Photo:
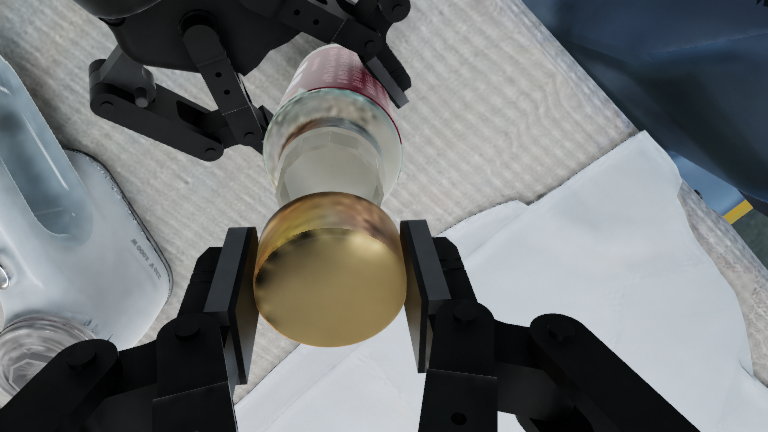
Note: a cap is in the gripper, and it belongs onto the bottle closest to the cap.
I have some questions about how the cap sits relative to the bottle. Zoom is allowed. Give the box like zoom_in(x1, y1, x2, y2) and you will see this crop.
zoom_in(160, 100, 460, 400)
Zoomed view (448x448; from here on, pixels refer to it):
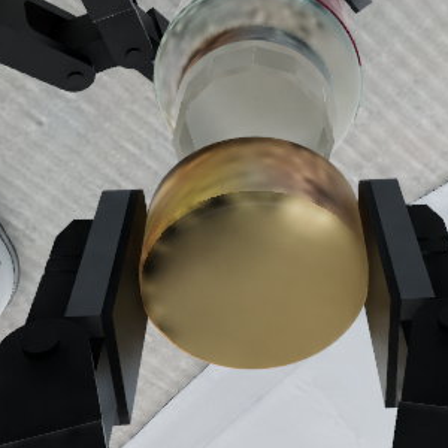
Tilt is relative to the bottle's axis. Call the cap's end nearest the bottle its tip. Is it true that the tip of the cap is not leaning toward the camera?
No
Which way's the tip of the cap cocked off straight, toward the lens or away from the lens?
Toward
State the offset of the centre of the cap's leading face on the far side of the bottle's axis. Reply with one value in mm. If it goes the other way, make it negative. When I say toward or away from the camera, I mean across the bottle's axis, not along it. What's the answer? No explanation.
7.1
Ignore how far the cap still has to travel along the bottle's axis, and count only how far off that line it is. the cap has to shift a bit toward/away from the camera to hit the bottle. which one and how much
toward, 7.1 mm
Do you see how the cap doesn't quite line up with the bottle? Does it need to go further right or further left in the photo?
It needs to go further left.
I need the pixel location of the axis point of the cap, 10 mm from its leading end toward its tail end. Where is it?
(255, 259)
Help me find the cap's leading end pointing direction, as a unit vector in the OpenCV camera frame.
[-0.08, -0.53, 0.84]
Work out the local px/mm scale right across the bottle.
4.6
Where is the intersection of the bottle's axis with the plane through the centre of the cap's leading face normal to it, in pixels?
(249, 193)
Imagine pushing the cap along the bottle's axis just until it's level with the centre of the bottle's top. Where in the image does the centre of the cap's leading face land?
(258, 171)
